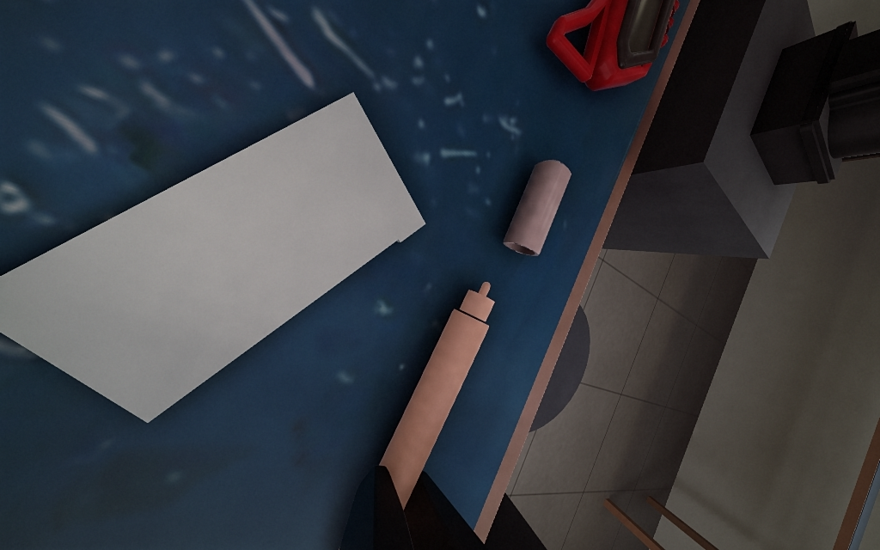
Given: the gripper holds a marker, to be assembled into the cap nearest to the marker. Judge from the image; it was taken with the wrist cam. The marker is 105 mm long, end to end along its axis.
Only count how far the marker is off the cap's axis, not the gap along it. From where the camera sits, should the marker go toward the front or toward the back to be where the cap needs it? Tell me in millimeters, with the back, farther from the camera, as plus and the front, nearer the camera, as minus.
+4.3 mm
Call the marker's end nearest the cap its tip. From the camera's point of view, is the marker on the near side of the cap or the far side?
The near side.
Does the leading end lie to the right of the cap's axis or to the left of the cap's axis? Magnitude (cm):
left, 0.55 cm
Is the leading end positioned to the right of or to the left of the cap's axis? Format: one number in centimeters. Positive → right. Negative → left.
-0.55
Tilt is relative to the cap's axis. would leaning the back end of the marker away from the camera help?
yes
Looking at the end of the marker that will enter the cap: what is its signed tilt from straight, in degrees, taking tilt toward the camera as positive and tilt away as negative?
-4.3°
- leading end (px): [487, 282]
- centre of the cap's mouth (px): [520, 249]
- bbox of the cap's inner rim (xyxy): [506, 243, 534, 254]
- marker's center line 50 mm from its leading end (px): [417, 432]
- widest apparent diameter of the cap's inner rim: 30 px
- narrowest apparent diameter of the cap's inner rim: 7 px
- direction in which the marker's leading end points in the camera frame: [0.44, -0.89, 0.09]
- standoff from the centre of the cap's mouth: 1.45 cm
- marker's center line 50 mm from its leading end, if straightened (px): [426, 430]
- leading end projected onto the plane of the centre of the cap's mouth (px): [505, 240]
